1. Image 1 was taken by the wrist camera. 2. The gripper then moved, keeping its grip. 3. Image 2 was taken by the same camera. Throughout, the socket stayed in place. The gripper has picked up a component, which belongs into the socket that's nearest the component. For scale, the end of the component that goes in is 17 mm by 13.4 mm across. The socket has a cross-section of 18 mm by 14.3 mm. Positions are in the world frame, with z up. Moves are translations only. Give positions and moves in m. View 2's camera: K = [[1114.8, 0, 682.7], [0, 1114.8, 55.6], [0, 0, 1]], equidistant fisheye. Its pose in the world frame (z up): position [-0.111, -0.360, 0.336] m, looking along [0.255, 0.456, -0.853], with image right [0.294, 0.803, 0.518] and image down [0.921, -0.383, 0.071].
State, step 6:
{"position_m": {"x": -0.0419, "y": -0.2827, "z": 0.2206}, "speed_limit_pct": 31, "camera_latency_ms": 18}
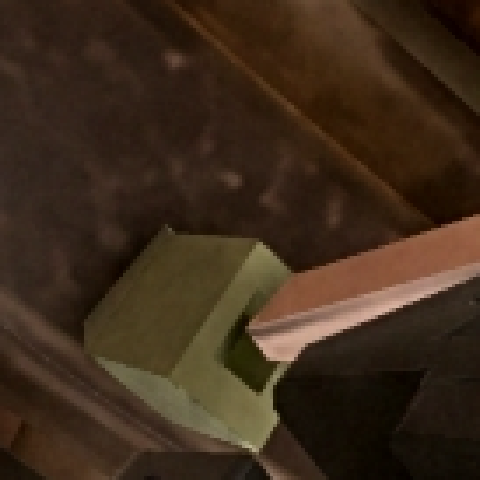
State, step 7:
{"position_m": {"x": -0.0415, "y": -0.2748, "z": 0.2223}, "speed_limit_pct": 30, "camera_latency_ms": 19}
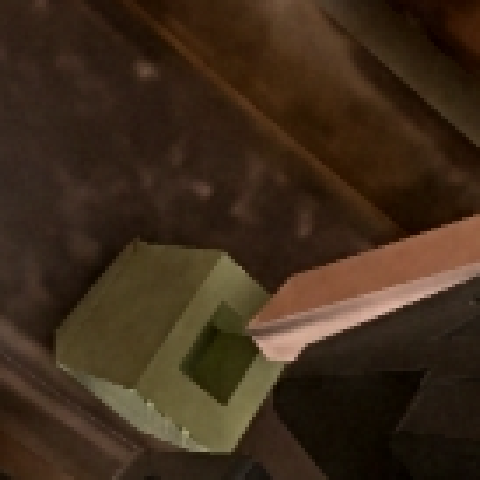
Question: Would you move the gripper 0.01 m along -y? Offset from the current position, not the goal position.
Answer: {"x": 0.0000, "y": -0.0100, "z": 0.0000}
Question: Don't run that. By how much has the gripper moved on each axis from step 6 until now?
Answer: {"x": 0.0004, "y": 0.0079, "z": 0.0017}
